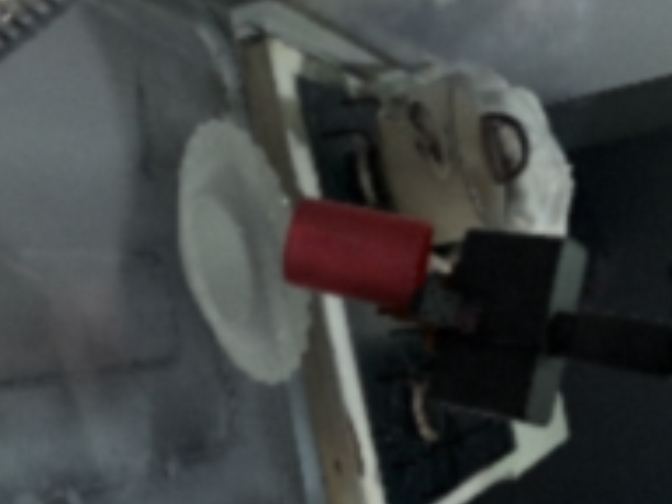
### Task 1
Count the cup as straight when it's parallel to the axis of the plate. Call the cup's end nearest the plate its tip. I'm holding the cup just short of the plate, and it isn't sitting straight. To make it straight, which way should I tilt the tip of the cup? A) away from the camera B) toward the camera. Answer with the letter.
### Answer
A
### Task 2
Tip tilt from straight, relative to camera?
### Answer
8° toward the camera.
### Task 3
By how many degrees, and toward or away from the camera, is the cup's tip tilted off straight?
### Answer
8 degrees, toward the camera.
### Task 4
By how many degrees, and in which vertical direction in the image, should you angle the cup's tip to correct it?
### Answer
24° down
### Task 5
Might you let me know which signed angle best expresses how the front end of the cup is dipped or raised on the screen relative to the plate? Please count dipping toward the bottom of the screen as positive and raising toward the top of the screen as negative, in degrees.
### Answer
-24°
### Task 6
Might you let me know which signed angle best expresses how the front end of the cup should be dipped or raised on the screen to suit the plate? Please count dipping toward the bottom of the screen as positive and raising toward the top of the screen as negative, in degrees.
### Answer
+24°
